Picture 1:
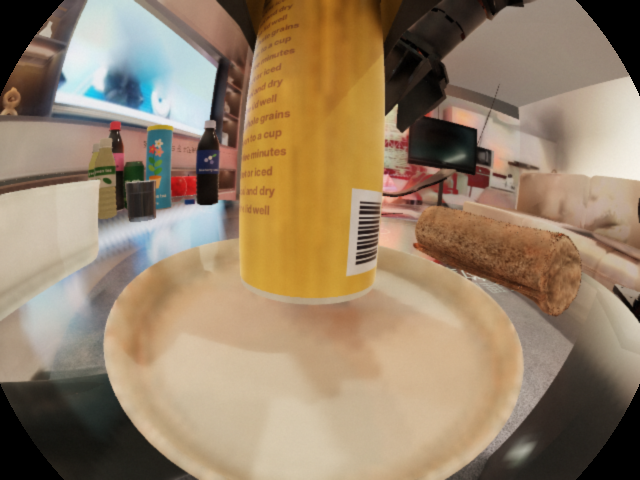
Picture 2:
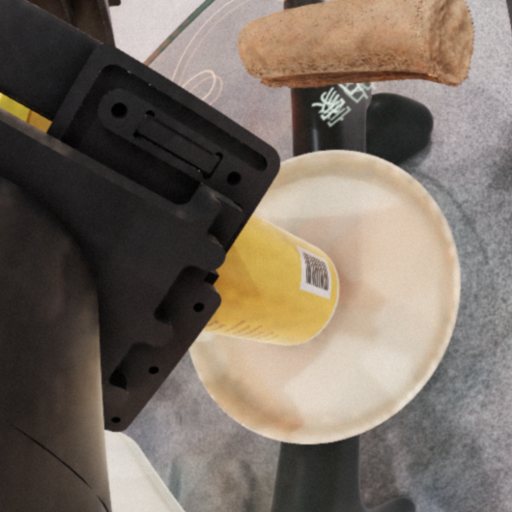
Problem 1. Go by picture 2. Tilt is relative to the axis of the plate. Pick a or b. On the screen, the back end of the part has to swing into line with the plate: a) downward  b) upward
a

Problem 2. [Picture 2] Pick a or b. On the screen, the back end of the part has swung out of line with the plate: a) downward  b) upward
b

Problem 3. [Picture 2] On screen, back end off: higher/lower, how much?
Higher, 2°

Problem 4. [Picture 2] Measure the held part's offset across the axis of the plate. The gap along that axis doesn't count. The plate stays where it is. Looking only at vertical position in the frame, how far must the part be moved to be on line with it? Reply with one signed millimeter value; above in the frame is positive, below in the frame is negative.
+3 mm

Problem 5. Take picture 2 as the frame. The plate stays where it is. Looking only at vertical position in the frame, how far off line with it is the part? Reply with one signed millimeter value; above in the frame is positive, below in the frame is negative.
-3 mm

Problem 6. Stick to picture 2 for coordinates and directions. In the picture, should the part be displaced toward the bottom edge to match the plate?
No

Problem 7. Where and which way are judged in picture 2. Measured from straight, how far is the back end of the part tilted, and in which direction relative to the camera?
5°, away from the camera

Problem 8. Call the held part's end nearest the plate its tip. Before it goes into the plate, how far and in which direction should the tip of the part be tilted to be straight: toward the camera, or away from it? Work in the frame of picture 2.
5° away from the camera
